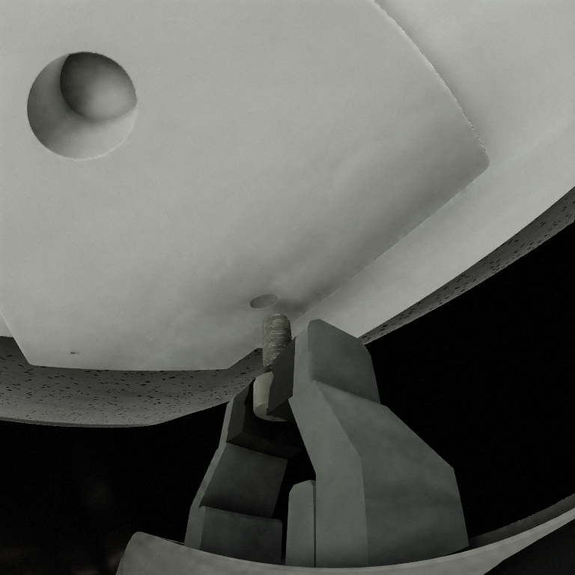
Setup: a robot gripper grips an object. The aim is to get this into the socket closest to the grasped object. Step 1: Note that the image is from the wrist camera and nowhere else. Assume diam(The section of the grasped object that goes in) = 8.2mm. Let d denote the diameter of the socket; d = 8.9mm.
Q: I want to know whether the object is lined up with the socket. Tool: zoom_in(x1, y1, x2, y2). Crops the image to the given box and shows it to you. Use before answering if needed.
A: zoom_in(200, 220, 330, 350)
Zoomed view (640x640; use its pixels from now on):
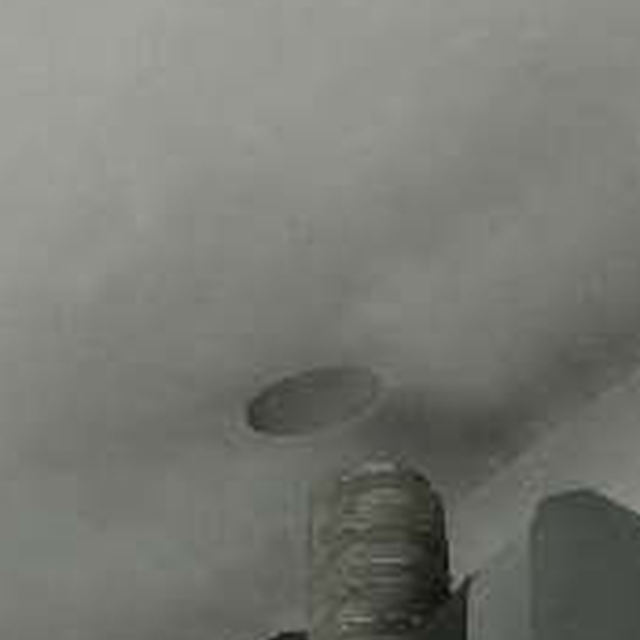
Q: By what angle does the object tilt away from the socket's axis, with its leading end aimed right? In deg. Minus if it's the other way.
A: 9
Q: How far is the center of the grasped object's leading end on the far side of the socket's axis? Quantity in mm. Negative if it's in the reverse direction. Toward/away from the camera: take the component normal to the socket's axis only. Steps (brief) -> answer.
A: Leading end at (375, 507), socket at (315, 405)
Gap along the axis ≈ 8.9 mm
Pushed straight in, it lands at (341, 377)
Its miss has a component of 20.2 px to the near side
Scale that way ≈ 6.98 px/mm
Offset = 20.2 / 6.98 = 2.9 mm
So: -2.9
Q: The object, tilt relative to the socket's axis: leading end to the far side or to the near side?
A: Far side
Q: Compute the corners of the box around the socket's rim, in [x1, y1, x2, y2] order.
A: [247, 369, 383, 437]
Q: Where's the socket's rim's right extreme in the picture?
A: (383, 387)
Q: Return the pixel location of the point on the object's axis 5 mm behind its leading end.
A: (378, 572)
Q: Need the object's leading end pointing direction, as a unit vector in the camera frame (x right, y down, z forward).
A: [-0.06, -0.66, 0.75]
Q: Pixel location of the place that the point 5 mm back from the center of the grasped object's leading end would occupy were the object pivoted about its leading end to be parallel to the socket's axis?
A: (395, 585)
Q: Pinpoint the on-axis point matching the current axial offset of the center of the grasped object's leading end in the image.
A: (347, 532)
